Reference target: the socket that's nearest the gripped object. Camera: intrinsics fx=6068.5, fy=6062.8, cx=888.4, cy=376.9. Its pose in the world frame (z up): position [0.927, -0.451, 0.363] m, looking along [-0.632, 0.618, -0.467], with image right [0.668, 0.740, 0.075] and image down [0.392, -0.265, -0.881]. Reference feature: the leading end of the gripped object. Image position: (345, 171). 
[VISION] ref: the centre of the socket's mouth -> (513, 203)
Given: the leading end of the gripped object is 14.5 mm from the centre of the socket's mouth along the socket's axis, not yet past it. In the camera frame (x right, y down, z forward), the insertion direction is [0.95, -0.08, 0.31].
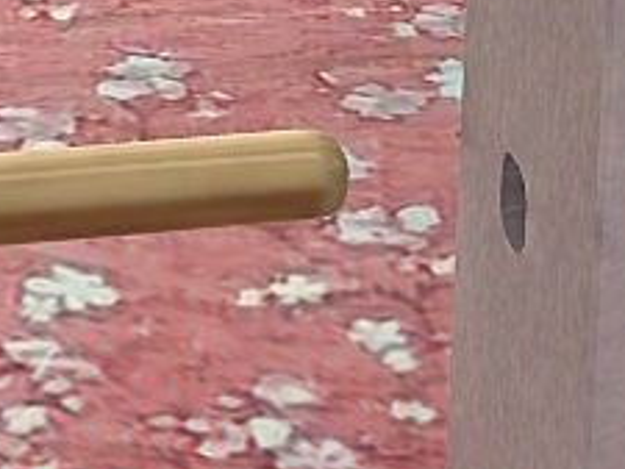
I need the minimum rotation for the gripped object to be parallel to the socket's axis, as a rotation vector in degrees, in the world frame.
[0, 0, -1]

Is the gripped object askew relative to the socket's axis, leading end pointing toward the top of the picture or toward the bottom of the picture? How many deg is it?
0°

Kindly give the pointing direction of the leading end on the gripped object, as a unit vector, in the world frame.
[0.39, 0.92, 0.00]

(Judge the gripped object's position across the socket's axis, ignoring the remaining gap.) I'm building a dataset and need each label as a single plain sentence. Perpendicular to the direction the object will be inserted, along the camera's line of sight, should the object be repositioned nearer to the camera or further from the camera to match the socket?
It should be repositioned further from the camera.

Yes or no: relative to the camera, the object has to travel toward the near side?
No
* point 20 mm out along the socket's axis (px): (278, 222)
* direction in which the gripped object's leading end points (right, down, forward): [0.94, -0.09, 0.33]
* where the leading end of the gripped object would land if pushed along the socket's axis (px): (516, 158)
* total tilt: 1°
